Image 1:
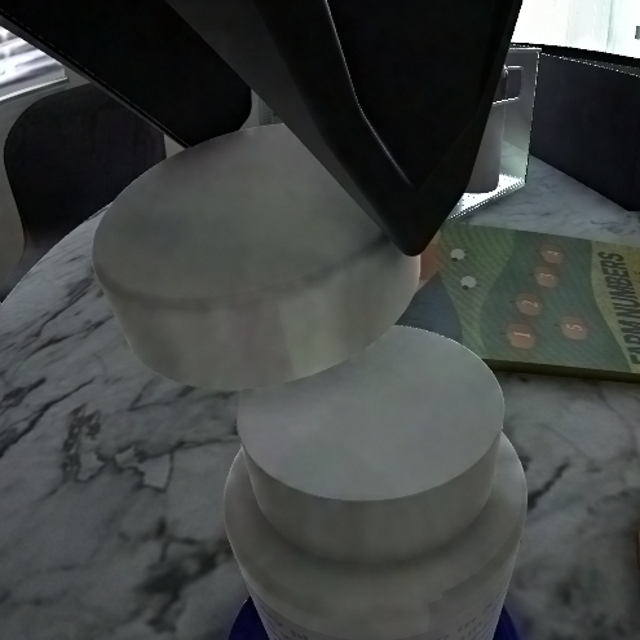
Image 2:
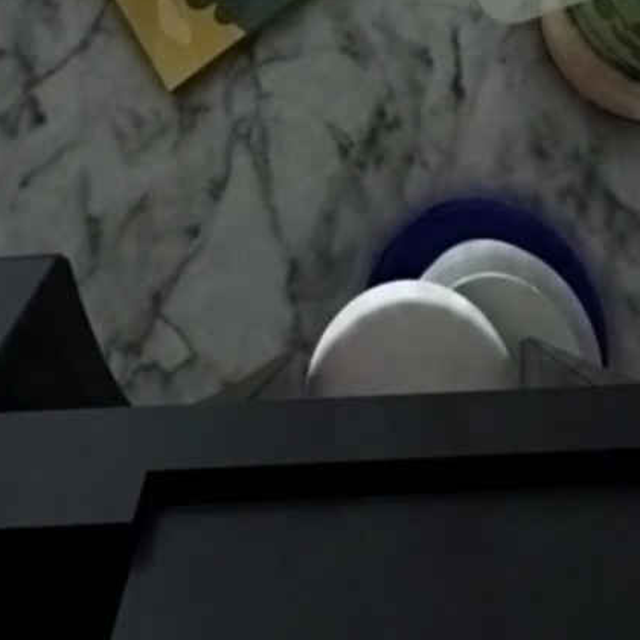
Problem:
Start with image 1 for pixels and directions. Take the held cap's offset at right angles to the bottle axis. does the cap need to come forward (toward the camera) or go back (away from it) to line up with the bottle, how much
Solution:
forward, 14.2 mm
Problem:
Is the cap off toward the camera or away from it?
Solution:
away
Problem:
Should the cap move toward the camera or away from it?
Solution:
toward
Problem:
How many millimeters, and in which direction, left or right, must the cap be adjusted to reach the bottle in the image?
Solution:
13.5 mm, right
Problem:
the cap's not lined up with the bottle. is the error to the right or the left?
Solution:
to the left
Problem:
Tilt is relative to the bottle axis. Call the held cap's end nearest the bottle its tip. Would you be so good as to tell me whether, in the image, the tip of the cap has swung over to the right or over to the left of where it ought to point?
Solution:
It has swung 3° over to the right.
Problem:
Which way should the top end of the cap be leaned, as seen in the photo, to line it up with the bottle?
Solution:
Right
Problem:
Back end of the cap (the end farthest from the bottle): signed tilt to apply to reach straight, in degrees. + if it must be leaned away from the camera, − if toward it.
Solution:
11°
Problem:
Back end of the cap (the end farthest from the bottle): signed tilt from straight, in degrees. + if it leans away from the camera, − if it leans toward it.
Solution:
-11°
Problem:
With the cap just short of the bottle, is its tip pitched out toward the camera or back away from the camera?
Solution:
Back away from the camera
